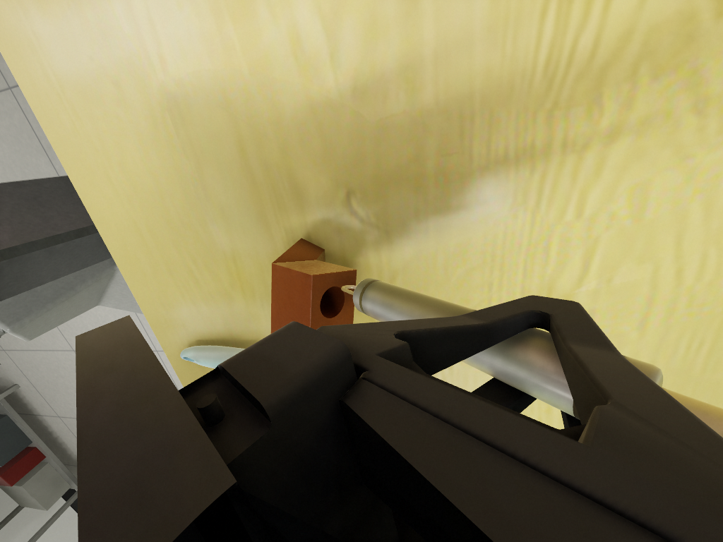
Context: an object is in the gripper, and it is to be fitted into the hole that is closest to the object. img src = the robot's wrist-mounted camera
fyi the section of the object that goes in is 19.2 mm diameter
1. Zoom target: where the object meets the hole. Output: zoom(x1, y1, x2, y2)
zoom(290, 190, 470, 370)
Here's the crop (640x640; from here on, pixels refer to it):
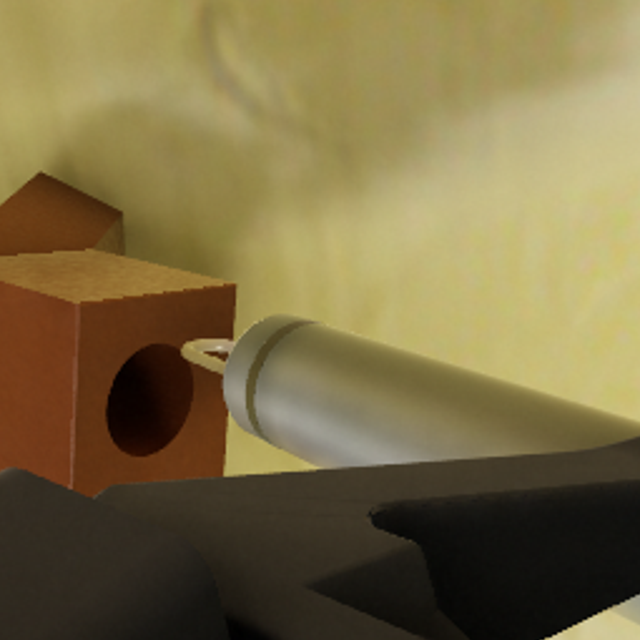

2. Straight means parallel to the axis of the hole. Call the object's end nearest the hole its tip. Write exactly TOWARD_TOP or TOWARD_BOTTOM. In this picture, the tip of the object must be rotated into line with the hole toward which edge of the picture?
TOWARD_BOTTOM

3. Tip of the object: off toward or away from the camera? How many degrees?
Away, 12°

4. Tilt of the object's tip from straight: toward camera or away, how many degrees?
Away, 12°

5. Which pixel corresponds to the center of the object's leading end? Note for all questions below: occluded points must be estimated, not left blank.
[198, 344]

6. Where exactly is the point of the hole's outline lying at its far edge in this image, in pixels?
[189, 411]

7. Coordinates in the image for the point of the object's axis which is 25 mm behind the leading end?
[288, 380]

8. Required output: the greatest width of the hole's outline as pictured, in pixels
118

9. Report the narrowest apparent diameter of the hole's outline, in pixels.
82

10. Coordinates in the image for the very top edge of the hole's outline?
[170, 344]

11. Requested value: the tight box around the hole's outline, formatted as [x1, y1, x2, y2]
[106, 343, 193, 456]

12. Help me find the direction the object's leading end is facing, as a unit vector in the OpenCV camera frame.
[-0.58, -0.17, 0.80]

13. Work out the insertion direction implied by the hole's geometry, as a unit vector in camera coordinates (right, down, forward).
[-0.74, -0.17, 0.65]

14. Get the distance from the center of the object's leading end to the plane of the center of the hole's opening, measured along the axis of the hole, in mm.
9.1

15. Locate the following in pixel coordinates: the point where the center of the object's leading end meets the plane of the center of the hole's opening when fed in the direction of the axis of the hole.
[161, 333]

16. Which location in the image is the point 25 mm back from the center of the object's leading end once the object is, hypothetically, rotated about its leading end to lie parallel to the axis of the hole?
[314, 379]
